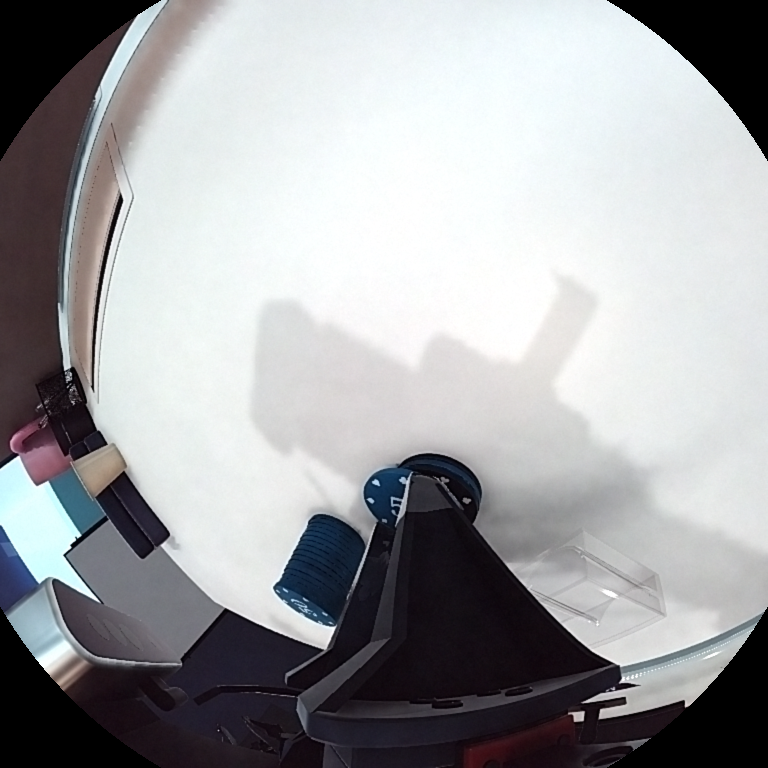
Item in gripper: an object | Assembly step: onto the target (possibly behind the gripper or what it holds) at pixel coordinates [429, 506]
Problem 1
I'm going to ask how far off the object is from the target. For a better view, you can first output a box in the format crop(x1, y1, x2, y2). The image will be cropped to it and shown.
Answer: crop(290, 400, 520, 630)
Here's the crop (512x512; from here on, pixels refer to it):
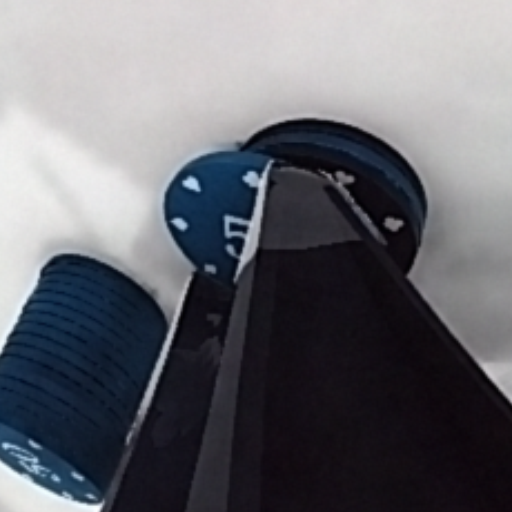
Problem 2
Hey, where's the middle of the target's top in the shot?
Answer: (310, 236)
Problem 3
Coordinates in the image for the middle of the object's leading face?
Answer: (268, 233)
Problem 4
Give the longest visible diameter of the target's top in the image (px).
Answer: 210 px
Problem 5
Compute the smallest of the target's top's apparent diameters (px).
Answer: 140 px
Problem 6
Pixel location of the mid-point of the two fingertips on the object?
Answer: (259, 234)
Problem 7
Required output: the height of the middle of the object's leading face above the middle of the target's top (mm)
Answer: 3.9 mm
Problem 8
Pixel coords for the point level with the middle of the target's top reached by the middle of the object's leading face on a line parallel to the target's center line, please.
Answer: (275, 218)
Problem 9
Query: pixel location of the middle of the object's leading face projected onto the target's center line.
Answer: (304, 251)
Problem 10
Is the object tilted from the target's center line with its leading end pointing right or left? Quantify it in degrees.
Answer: right, 2°
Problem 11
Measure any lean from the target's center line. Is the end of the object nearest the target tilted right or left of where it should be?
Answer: right
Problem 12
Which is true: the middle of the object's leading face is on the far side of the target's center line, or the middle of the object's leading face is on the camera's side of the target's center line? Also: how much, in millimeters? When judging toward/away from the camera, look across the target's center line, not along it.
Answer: camera's side, 1.0 mm
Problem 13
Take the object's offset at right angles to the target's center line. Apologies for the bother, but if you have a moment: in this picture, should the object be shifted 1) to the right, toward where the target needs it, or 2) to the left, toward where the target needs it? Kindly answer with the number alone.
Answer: 1
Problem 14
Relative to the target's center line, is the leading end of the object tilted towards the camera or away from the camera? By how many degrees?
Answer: towards, 3°
